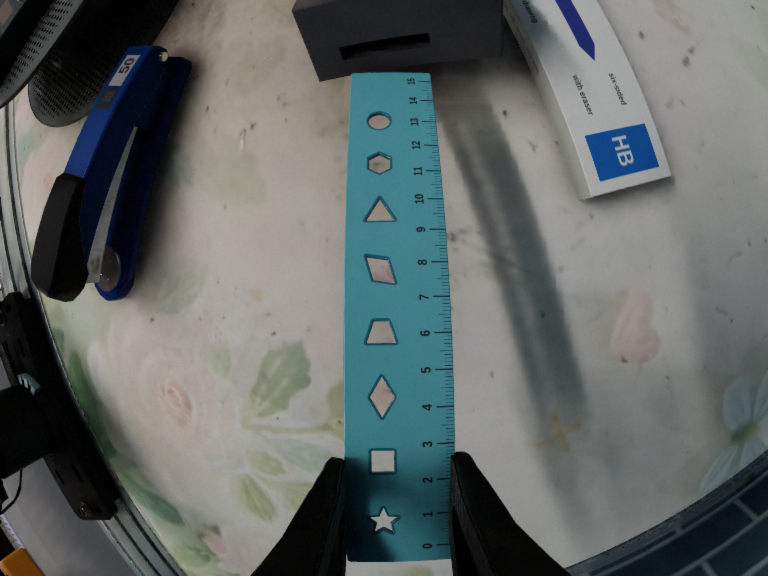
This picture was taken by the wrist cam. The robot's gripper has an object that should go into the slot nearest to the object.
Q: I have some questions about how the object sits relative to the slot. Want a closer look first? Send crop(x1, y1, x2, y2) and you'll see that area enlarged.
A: crop(170, 0, 570, 400)
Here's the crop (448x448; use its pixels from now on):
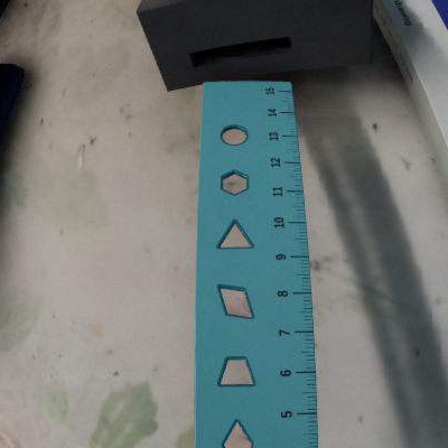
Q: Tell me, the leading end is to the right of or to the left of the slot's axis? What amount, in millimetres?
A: right, 1.7 mm
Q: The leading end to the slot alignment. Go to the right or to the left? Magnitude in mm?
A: left, 1.7 mm
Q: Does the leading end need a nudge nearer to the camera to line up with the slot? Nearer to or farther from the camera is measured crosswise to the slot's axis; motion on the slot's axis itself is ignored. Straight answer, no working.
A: yes
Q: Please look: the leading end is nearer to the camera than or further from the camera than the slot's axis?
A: further
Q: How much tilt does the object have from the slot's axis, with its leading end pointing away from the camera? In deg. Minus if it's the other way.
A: -10.4
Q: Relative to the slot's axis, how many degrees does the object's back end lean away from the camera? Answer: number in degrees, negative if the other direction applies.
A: 10.4
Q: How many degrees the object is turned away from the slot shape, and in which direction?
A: 10.7° clockwise
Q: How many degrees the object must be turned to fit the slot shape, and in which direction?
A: 10.7° counterclockwise
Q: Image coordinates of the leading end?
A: (247, 82)
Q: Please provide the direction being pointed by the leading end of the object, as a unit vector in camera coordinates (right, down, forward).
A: [-0.01, -0.97, 0.25]
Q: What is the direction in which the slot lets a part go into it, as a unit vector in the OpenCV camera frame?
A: [-0.01, -0.91, 0.42]
